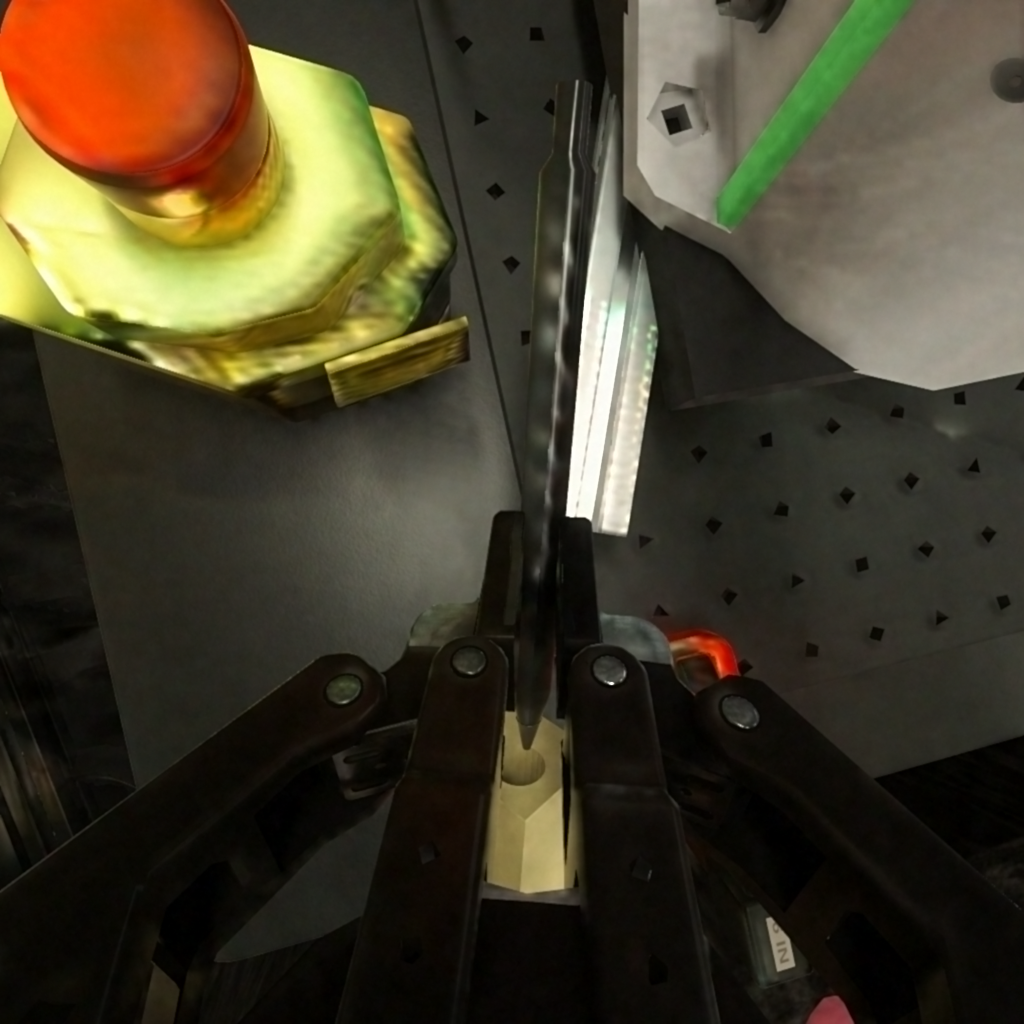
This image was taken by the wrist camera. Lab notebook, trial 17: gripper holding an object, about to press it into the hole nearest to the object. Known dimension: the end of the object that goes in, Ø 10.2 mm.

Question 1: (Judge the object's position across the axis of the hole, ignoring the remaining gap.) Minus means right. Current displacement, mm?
-1.8 mm
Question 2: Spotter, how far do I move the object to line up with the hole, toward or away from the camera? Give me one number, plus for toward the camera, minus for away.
+3.1 mm
